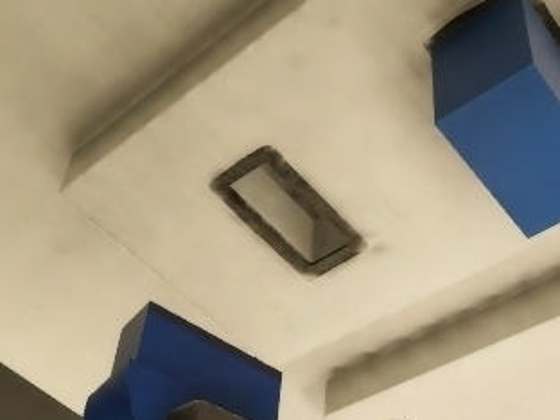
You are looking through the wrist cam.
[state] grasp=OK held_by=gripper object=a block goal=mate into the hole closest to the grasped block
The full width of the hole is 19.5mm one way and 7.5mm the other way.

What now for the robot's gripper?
Turn the block 12 deg clockwise, as seen from its back end. Shift the block 8.7 mm right and 8.2 mm away from the camera. Then push it straight in.
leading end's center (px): (203, 351)
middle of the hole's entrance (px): (289, 217)
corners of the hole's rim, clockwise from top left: (226, 187), (266, 161), (349, 245), (310, 267)
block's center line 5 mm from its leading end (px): (197, 385)
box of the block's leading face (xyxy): [121, 300, 283, 396]
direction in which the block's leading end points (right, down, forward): [0.11, -0.79, 0.61]
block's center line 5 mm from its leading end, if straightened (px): (197, 384)
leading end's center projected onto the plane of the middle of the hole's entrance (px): (236, 163)
